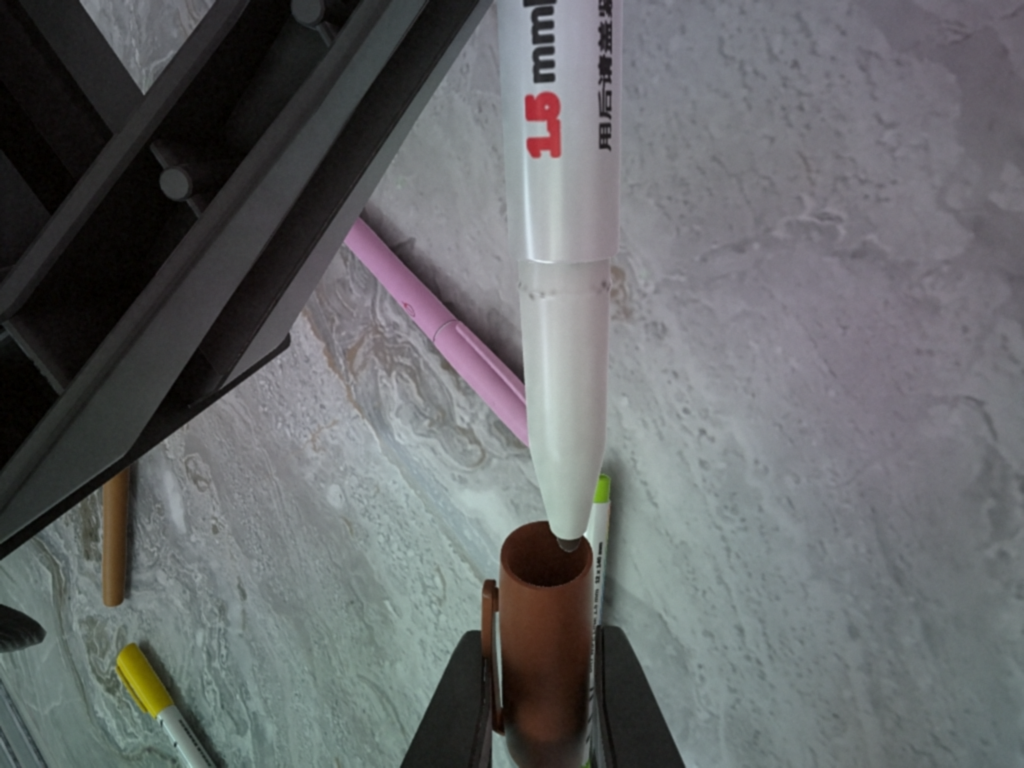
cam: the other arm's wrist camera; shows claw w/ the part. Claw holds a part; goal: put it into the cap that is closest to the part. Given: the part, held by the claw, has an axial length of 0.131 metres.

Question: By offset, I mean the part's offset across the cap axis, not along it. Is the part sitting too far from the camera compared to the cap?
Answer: No
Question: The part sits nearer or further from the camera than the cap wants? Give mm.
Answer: Nearer, 4 mm.
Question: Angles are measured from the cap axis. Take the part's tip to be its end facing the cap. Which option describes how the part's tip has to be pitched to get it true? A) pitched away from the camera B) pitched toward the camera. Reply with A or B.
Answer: A
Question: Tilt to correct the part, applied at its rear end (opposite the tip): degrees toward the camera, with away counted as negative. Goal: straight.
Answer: 14.0°
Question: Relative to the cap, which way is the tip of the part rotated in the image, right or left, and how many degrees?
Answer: Right, 2.2 degrees
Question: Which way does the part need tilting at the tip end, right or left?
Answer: Left
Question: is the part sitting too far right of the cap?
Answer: yes
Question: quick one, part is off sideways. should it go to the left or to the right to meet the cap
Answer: to the left
